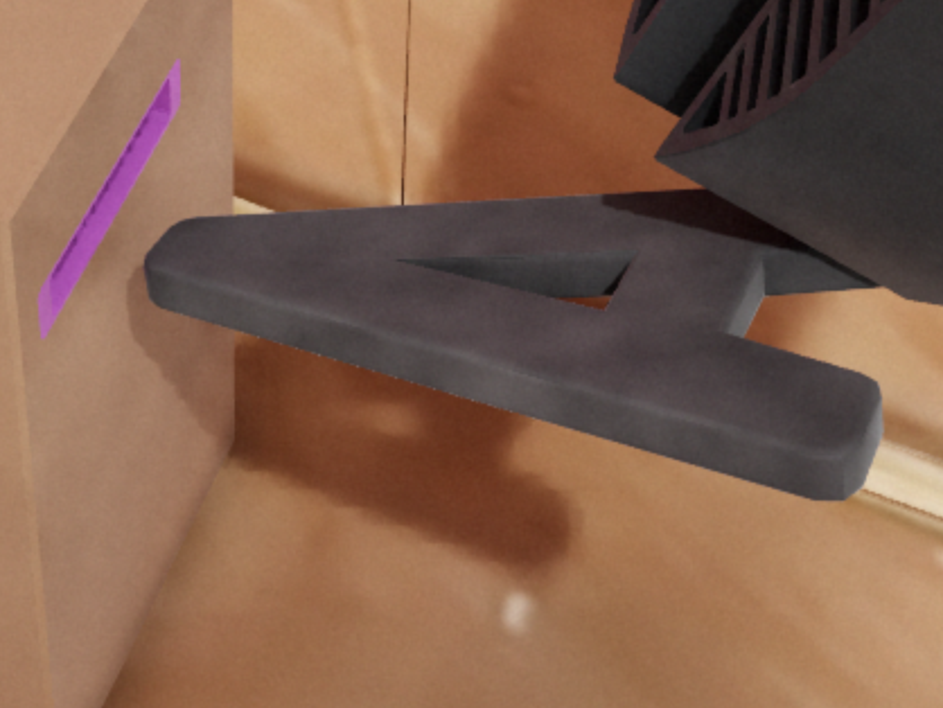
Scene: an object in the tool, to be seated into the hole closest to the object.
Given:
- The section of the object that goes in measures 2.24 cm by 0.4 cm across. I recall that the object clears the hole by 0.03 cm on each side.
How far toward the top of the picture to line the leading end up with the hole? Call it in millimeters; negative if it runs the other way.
3.9
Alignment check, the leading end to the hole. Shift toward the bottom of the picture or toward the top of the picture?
Up
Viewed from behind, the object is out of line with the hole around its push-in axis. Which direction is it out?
Clockwise
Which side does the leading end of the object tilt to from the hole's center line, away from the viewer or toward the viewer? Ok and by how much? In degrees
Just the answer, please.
Away, 11 degrees
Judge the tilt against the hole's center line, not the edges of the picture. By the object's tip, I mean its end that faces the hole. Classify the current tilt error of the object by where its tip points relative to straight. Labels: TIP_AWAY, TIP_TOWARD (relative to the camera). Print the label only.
TIP_AWAY
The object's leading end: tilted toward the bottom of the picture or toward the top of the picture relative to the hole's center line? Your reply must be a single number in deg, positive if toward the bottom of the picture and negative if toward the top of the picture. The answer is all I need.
10
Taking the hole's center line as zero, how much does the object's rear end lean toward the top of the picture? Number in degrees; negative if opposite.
10
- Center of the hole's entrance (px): (112,194)
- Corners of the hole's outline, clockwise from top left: (169,75), (170,117), (52,320), (49,278)
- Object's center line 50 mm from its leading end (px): (795,318)
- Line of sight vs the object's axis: 64 degrees
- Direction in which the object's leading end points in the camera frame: [-0.92, -0.06, 0.38]
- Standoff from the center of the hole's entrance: 4.3 mm
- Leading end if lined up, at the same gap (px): (164,208)
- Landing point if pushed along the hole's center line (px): (108,245)
